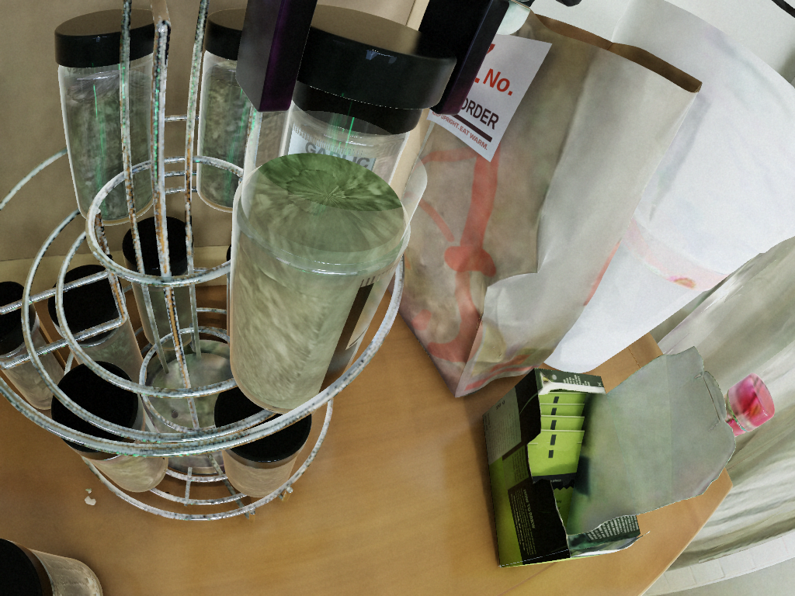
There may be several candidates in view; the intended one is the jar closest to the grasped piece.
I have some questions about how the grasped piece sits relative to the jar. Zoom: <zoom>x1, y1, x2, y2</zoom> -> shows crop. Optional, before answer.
<zoom>110, 0, 490, 380</zoom>
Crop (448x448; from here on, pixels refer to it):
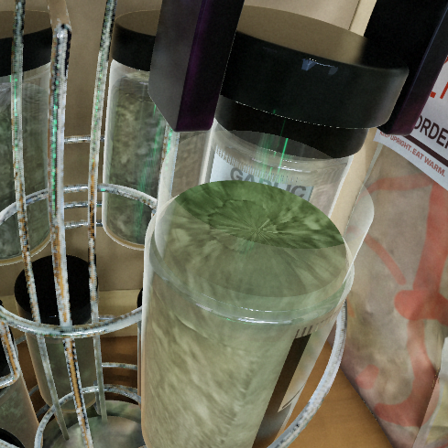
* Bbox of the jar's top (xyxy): [163, 180, 345, 296]
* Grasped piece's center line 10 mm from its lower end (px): x=304, y=41
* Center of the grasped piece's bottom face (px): x=290, y=82
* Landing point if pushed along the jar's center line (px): x=265, y=167
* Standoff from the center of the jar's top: 22.3 mm
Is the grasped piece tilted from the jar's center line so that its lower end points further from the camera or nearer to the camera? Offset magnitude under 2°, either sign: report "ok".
ok
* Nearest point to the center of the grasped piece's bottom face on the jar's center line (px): x=286, y=129
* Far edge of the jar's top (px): x=268, y=184
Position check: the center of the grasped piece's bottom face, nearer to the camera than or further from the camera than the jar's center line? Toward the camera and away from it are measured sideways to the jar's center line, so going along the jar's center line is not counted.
Further
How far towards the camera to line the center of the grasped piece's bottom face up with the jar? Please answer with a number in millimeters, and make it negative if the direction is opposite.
26.3
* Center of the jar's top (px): x=256, y=230
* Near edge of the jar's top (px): x=241, y=293
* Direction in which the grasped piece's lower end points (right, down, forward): [-0.33, 0.63, 0.70]
